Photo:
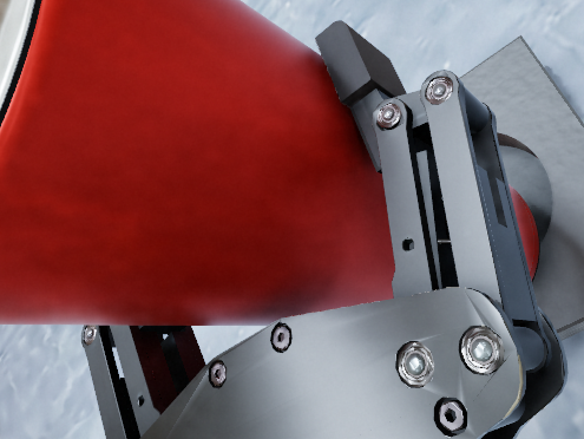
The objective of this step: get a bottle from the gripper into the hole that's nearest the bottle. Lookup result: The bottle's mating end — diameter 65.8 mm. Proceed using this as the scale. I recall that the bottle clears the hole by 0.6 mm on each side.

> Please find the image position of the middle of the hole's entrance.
[473, 203]
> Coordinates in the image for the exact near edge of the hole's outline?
[545, 235]
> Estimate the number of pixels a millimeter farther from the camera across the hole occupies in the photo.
2.1
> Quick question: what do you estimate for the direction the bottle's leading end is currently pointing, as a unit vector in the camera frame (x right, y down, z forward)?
[0.55, 0.26, 0.80]
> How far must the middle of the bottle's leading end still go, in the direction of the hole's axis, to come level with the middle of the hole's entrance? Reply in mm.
3.0 mm
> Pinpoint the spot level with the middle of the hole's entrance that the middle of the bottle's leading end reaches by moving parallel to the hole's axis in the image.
[465, 247]
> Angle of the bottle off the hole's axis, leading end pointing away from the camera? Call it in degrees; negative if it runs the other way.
0
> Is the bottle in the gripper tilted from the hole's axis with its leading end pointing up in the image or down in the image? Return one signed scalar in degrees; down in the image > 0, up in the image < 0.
-1
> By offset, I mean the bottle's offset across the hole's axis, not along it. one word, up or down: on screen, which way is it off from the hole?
down
